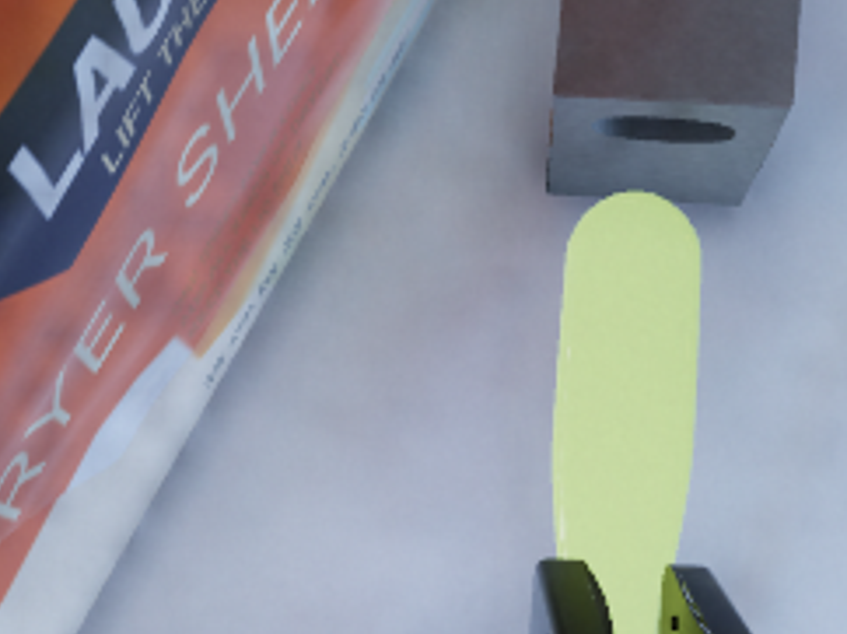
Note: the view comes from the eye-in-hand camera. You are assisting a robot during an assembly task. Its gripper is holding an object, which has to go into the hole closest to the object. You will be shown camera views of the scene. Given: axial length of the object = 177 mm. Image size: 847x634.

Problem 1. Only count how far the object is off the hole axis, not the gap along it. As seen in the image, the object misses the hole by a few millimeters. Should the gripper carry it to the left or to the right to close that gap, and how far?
To the right, 3.2 mm
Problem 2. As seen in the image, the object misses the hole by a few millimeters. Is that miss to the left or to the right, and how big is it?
To the left, 3.2 mm
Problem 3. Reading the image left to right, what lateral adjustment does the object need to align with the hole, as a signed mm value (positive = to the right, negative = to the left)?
+3.2 mm
